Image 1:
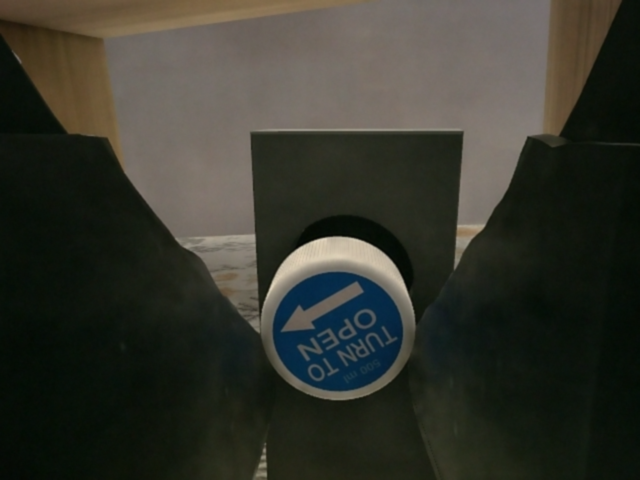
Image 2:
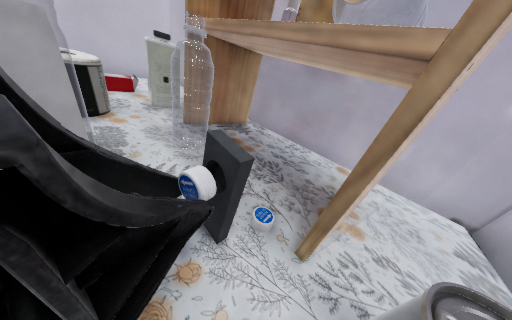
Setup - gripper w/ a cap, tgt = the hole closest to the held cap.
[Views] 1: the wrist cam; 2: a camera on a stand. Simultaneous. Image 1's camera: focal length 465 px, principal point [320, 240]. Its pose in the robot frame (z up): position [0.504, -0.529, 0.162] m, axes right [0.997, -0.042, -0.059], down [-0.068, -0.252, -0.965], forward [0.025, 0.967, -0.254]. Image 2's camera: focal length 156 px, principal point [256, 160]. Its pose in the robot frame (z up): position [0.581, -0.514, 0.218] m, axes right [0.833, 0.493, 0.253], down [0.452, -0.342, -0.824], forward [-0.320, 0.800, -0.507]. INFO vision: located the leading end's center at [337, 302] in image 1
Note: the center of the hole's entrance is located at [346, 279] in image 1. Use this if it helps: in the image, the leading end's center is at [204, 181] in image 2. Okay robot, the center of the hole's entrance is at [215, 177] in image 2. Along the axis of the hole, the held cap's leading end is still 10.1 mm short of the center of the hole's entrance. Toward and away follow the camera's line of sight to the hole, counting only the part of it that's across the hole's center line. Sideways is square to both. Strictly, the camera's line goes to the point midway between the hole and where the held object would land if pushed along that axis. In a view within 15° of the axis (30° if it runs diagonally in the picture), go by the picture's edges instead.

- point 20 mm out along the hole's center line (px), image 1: [330, 313]
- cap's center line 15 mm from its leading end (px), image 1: [337, 332]
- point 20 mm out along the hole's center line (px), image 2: [193, 184]
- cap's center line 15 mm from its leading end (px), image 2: [189, 189]
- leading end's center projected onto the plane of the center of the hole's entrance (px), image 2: [214, 178]
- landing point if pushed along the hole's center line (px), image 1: [345, 286]
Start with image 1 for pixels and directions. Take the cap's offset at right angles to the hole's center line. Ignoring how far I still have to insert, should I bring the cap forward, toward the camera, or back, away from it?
I should bring it forward.
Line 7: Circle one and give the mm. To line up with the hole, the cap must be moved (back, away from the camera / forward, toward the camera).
Forward, toward the camera, 1.8 mm
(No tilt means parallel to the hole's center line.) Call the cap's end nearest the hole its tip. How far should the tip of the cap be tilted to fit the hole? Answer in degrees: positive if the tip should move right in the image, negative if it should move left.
+9°
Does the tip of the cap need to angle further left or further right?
Further right
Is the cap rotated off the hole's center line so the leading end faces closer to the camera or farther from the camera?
farther
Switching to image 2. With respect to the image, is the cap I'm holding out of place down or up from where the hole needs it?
down
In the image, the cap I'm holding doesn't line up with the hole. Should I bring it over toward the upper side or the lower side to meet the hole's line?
upper
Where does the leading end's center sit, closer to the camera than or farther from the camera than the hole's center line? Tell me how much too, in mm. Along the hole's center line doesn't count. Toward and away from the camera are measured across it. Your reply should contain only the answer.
farther, 1.6 mm
